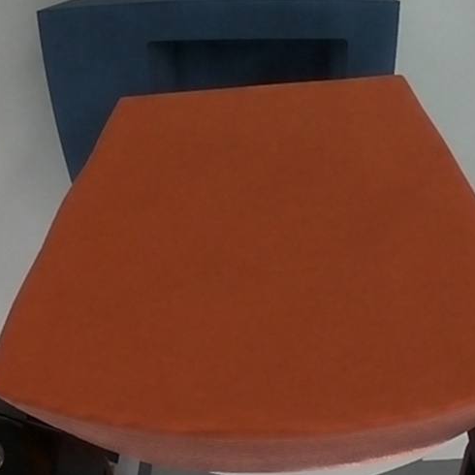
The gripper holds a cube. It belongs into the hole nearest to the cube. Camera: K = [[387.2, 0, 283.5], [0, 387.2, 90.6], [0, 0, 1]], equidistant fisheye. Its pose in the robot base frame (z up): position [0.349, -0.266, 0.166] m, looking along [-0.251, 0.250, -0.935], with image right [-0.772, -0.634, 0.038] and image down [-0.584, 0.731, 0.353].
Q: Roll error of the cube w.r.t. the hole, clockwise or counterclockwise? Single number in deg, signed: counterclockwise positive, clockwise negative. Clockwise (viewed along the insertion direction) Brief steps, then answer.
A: Across its leading end, its midline runs from (156, 199) to (390, 182)
Matched to the hole, that would run from (154, 193) to (389, 189)
So it's rolled about 5° counterclockwise
Answer: 5
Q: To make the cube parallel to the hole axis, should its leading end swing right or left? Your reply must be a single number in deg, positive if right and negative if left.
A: 1
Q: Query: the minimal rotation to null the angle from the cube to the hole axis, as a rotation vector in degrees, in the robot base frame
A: [7, 6, 0]
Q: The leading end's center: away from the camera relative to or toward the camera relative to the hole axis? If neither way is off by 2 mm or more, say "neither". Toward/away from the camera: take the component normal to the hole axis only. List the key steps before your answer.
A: Leading end at (272, 194), hole at (248, 136)
Gap along the axis ≈ 32.1 mm
Pushed straight in, it lands at (271, 134)
Its miss has a component of 2.9 px toward the camera
Scale that way ≈ 2.79 px/mm
Offset = 2.9 / 2.79 = 1.0 mm
Answer: neither
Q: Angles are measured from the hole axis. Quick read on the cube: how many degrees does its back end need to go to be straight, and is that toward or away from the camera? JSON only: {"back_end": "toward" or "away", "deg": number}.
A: {"back_end": "toward", "deg": 10}
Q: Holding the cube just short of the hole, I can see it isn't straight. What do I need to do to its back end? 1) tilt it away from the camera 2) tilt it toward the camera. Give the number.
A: 2
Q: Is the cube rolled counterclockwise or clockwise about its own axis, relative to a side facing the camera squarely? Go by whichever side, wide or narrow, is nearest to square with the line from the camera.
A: Counterclockwise
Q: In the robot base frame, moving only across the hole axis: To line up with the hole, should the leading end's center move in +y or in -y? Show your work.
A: Move right ≈ -7.2 mm, along [-0.81, -0.58, 0.00]
Move away from the camera ≈ 1.0 mm, along [-0.58, 0.81, 0.00]
y: -7.2 × -0.58 + 1.0 × 0.81 = 5.0 mm
Answer: +y
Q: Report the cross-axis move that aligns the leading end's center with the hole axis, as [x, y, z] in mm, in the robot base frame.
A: [5.2, 5.0, 0.0]
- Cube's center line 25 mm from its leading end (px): (274, 281)
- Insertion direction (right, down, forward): [-0.04, -0.35, 0.93]
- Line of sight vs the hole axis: 28°
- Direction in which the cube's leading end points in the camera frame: [-0.04, -0.50, 0.86]
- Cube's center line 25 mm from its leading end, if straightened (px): (273, 268)
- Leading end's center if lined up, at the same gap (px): (242, 196)
